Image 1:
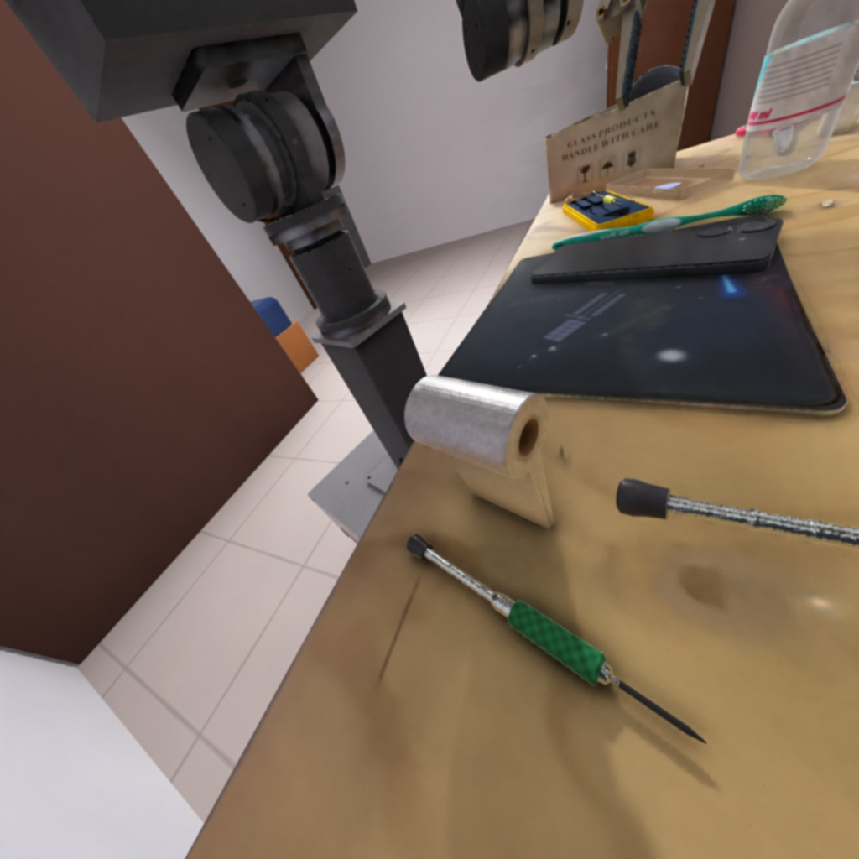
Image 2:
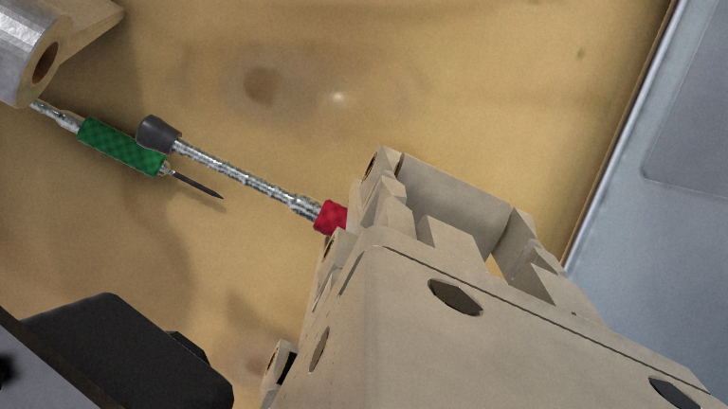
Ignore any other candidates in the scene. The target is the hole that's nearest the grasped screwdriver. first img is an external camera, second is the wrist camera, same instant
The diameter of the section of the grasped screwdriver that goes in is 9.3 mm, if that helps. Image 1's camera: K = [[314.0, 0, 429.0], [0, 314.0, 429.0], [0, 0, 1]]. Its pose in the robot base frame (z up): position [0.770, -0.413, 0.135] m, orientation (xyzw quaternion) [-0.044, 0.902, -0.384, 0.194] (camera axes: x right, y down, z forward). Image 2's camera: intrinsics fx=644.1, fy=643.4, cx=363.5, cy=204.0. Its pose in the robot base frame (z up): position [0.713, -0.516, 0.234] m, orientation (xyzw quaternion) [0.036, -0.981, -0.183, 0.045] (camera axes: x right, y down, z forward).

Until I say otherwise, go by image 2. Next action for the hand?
Tilt the grasped screwdriver's rear end 10.8° farther from the camera, pivoting on its leading end. Shift the grasped screwdriver 0.0032 m up in the image and 0.0071 m closer to the camera. Then push it straight in.
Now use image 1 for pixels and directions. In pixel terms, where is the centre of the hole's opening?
(528, 437)
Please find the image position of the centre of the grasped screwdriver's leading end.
(620, 495)
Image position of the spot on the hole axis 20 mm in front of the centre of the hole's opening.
(598, 457)
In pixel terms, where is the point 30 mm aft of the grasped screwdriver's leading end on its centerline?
(799, 528)
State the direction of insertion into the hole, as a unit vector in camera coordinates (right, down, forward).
[-0.72, -0.25, 0.64]
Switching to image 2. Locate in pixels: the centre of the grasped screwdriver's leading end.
(142, 127)
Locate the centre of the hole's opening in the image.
(45, 63)
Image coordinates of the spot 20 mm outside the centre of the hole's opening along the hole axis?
(119, 102)
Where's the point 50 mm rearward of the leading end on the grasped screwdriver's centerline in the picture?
(306, 207)
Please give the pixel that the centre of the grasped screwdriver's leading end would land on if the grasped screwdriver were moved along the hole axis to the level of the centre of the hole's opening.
(45, 77)
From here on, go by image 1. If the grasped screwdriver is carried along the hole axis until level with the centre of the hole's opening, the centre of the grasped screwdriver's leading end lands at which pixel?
(522, 461)
